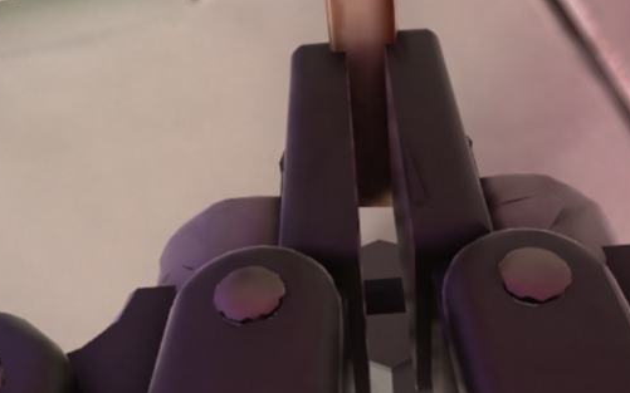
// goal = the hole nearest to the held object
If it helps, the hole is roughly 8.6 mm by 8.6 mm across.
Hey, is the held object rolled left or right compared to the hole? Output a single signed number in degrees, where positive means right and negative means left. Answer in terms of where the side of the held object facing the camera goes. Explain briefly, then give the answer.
Across its leading end, its midline runs from [347, 193] to [405, 193]
Matched to the hole, that would run from [347, 195] to [405, 191]
So it's rolled about 7° left
Answer: -7

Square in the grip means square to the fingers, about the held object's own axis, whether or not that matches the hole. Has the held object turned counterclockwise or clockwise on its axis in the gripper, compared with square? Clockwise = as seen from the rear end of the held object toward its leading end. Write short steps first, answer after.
Across its leading end, its midline runs from [347, 193] to [405, 193]
Square in the fingers, that would run from [347, 195] to [405, 191]
So it's rolled about 7° clockwise
Answer: Clockwise

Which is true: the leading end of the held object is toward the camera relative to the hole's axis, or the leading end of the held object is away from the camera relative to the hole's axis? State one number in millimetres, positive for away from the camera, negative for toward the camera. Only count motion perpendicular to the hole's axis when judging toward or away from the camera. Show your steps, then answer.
Leading end at [376, 193], hole at [384, 295]
Gap along the axis ≈ 22.2 mm
Pushed straight in, it lands at [385, 321]
Its miss has a component of 25.3 px toward the camera
Scale that way ≈ 4.3 px/mm
Offset = 25.3 / 4.3 = 5.9 mm
Answer: -5.9
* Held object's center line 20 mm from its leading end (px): [366, 54]
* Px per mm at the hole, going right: 6.4
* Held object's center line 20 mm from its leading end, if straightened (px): [366, 53]
